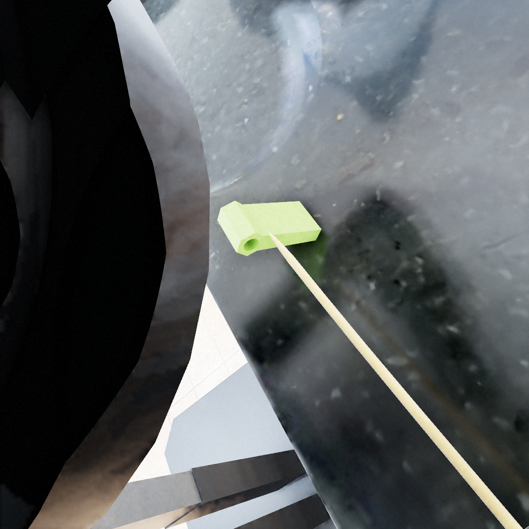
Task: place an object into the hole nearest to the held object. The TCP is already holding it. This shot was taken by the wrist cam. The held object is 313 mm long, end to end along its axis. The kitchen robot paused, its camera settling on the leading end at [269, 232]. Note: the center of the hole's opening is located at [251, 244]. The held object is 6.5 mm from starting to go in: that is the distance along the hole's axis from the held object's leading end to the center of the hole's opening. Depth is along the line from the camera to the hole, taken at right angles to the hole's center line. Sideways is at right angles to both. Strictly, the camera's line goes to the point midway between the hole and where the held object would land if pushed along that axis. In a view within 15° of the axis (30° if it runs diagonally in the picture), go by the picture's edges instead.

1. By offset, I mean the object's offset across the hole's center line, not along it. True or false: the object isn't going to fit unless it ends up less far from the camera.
False

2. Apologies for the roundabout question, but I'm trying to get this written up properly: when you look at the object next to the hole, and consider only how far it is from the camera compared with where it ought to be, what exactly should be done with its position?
Move it farther from the camera

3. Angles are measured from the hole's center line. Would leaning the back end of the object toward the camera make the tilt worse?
Yes

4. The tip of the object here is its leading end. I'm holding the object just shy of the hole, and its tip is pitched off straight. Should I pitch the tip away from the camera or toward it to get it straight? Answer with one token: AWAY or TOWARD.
TOWARD

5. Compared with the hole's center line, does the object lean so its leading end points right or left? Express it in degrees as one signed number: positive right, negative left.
-5

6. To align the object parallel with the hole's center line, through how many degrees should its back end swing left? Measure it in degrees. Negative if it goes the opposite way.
5
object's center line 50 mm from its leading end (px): [322, 296]
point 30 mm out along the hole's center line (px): [275, 283]
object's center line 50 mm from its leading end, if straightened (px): [317, 303]
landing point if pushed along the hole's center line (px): [263, 224]
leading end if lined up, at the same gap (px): [256, 252]
